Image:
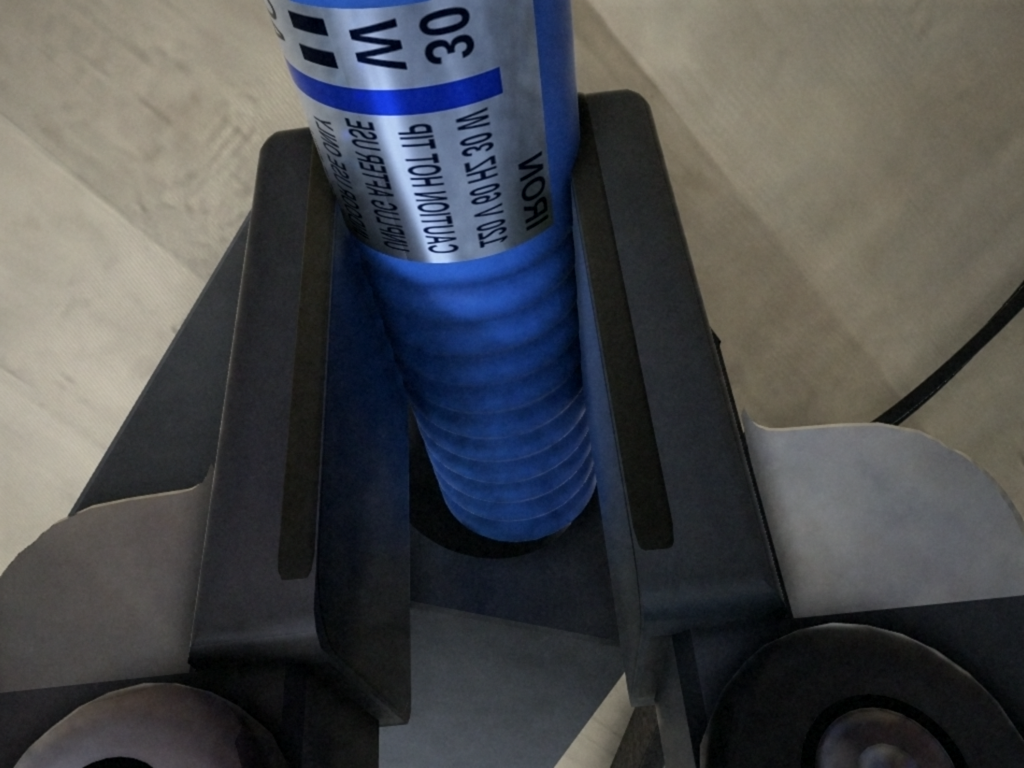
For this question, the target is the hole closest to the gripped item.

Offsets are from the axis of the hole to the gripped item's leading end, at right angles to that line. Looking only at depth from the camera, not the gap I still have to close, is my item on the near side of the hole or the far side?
It's on the near side.
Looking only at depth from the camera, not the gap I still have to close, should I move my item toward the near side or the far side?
Toward the far side.
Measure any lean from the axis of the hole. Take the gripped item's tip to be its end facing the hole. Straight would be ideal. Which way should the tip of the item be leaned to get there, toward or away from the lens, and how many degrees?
Toward the lens, 6.8°
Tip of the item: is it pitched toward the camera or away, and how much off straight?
Away, 6.8°
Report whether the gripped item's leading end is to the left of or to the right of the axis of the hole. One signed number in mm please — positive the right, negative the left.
+3.5
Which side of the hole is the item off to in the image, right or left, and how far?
Right, 3.5 mm
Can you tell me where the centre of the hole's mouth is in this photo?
x=486, y=469
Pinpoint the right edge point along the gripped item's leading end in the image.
x=596, y=484
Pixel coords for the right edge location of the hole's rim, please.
x=581, y=498
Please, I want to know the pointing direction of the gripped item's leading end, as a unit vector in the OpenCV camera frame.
[0.12, 0.63, 0.77]
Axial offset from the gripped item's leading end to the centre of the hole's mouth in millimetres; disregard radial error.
3.1 mm
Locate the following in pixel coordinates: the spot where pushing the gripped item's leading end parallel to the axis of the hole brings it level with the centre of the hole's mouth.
x=513, y=489
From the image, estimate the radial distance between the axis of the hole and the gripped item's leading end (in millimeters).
3.7 mm
